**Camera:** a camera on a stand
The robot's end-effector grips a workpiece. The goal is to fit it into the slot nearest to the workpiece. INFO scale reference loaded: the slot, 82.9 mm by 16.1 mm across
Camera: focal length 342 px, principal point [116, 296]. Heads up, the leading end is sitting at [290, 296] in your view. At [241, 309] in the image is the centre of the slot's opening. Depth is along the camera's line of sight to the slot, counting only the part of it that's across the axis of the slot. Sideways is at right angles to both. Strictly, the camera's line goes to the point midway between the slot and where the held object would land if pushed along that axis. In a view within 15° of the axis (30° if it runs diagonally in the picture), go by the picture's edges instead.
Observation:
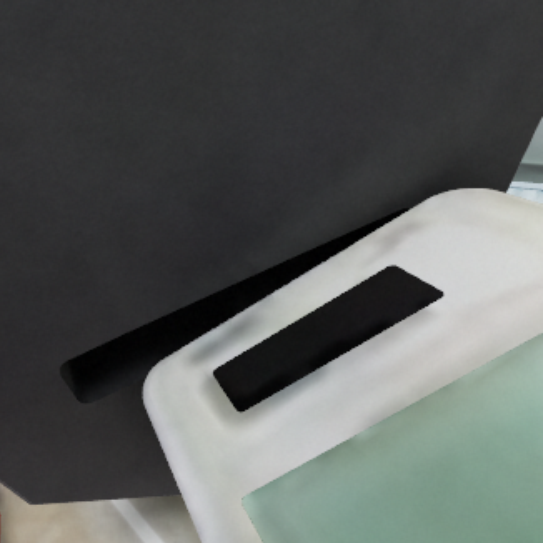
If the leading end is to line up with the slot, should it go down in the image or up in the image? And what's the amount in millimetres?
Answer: down, 9.1 mm

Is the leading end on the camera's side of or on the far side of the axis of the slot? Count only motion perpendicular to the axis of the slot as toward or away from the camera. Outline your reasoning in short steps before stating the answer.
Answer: Leading end at [290, 296], slot at [241, 309]
Gap along the axis ≈ 1.2 mm
Pushed straight in, it lands at [286, 293]
Its miss has a component of 19.2 px away from the camera
Scale that way ≈ 2.76 px/mm
Offset = 19.2 / 2.76 = 7.0 mm
=> far side

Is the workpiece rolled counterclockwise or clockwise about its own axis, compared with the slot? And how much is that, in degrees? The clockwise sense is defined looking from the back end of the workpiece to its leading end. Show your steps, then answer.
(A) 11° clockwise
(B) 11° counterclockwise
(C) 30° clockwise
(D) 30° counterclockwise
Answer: Across its leading end, its midline runs from [152, 379] to [440, 206]
Matched to the slot, that would run from [142, 362] to [433, 232]
So it's rolled about 11° counterclockwise
=> B

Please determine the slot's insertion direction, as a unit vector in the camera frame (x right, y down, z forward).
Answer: [-0.29, -0.56, 0.77]

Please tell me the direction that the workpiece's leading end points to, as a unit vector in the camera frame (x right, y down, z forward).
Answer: [-0.28, -0.58, 0.77]
